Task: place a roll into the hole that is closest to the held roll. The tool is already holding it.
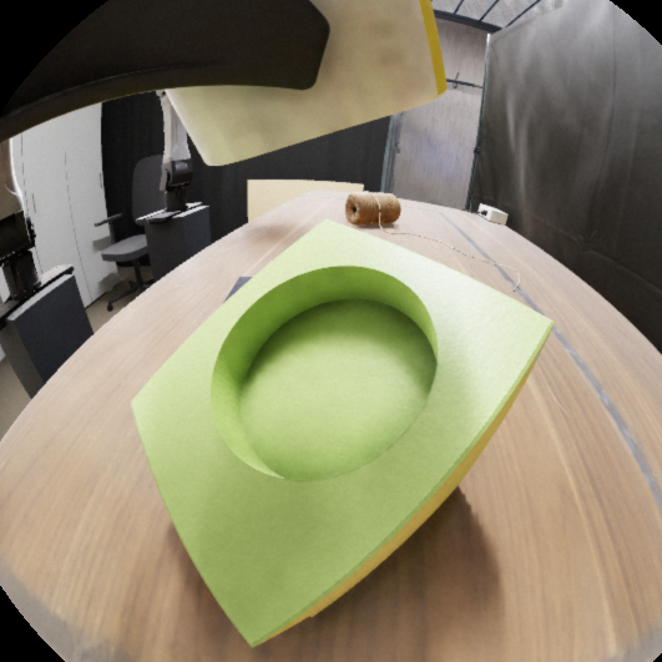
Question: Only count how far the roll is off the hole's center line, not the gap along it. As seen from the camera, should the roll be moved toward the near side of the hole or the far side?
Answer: near

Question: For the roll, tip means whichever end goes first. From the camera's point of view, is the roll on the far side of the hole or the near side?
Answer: The far side

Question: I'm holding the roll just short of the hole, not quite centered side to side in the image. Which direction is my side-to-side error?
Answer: Rightward.
